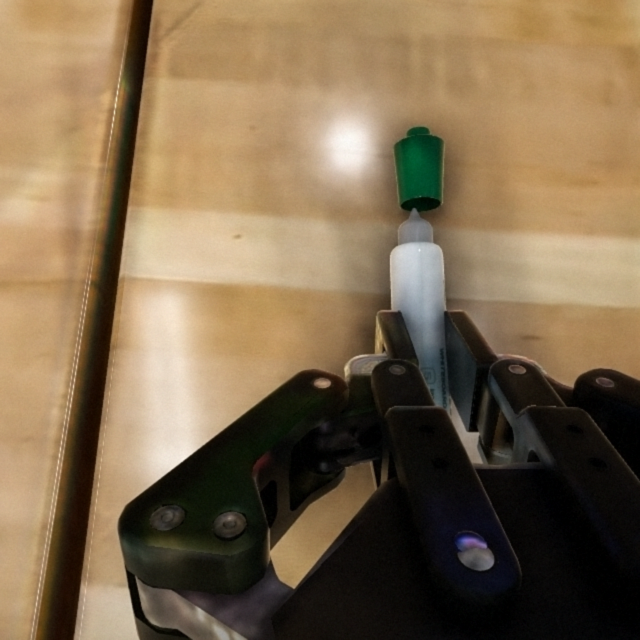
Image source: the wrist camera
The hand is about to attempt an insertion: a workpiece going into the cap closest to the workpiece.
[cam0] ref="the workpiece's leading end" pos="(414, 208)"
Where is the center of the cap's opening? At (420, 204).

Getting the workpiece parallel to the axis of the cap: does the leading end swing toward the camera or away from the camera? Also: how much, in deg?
4° toward
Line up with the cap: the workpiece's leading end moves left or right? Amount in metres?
0.0023 m right
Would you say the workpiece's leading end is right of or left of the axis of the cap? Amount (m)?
0.0023 m left
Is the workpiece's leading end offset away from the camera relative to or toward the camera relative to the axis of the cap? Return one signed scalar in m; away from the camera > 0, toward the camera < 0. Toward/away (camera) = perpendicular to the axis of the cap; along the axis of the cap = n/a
-0.0033
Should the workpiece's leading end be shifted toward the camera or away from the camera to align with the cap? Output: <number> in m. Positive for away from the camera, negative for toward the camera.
0.0033
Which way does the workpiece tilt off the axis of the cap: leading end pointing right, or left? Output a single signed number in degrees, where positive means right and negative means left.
-1
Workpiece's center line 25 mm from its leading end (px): (417, 277)
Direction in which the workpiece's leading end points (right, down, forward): [0.00, -0.97, 0.22]
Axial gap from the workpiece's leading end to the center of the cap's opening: 0.0026 m
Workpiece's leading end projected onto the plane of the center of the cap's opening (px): (413, 201)
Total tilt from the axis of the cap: 4°
